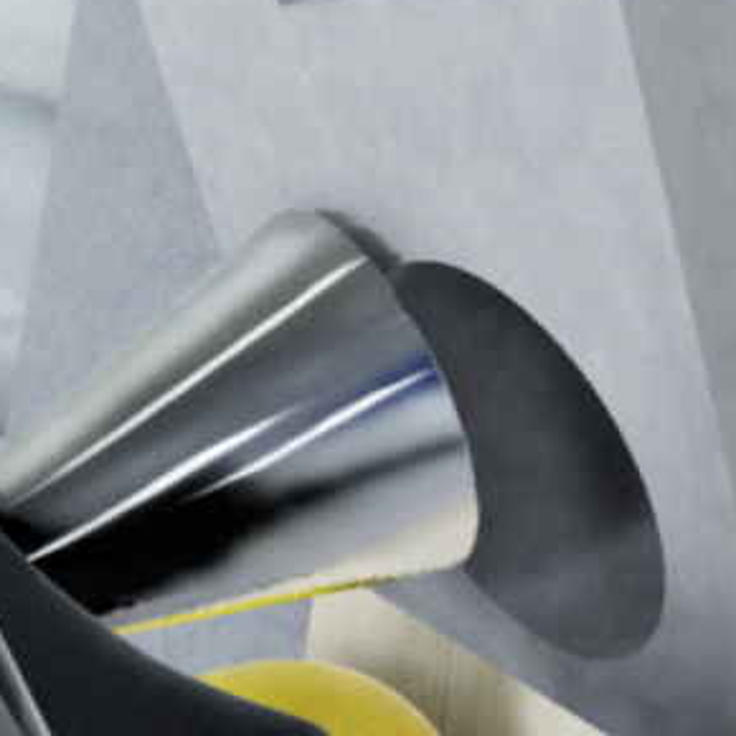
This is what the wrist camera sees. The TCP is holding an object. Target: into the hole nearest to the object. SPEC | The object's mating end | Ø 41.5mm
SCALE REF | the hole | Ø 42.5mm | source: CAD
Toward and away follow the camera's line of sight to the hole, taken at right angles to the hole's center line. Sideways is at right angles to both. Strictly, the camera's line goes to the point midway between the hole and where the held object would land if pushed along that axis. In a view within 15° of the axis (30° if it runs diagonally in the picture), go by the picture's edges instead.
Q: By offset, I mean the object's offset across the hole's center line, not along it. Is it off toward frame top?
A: Yes
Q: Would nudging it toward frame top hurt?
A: Yes
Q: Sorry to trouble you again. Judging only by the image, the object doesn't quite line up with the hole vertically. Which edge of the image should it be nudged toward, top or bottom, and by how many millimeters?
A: Bottom, 13 mm
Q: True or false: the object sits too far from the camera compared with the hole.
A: True
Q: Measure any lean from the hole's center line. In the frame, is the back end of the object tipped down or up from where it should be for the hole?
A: up
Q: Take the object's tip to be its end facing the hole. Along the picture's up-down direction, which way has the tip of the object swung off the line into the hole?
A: Downward
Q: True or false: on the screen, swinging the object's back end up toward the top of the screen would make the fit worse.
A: True
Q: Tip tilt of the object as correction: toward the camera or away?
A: As correction, the tip should be tilted 3.5° away from the camera.
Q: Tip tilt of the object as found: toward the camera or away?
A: As found, the tip is tilted 3.5° toward the camera.
